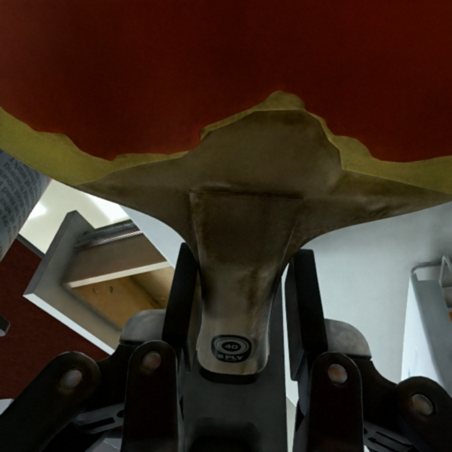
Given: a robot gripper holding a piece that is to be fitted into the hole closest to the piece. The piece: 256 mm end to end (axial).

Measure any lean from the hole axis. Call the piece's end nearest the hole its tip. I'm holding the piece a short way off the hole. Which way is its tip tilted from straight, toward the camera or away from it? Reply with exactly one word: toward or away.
away

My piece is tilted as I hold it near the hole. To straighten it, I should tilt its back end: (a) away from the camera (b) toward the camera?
a

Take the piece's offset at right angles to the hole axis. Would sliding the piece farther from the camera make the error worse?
No

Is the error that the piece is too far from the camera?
No

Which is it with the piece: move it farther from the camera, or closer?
Move it farther from the camera, 3.7 mm.
